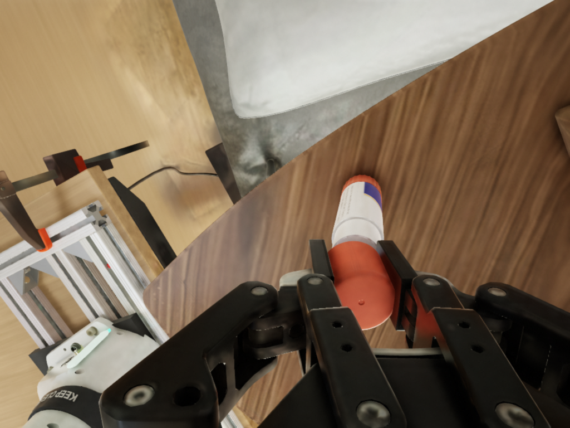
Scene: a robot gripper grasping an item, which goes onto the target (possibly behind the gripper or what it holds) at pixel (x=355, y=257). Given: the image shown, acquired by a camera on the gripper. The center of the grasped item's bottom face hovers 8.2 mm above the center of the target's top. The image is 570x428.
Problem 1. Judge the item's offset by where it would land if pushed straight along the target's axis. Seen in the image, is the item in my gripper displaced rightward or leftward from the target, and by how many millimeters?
Leftward, 1.5 mm

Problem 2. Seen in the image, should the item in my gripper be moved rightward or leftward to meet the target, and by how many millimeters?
Rightward, 1.5 mm

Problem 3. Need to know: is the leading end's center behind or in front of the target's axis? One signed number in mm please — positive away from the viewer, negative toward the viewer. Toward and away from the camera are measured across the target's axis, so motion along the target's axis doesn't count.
1.1

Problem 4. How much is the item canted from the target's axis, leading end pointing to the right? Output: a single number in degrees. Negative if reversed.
-11.1
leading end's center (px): [351, 268]
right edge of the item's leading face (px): [381, 268]
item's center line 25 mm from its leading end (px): [361, 301]
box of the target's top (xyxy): [330, 234, 381, 279]
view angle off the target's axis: 27.4 degrees
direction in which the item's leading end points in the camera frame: [0.02, -0.37, 0.93]
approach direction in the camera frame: [0.21, -0.35, 0.91]
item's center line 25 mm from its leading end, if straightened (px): [348, 300]
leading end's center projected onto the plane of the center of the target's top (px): [352, 259]
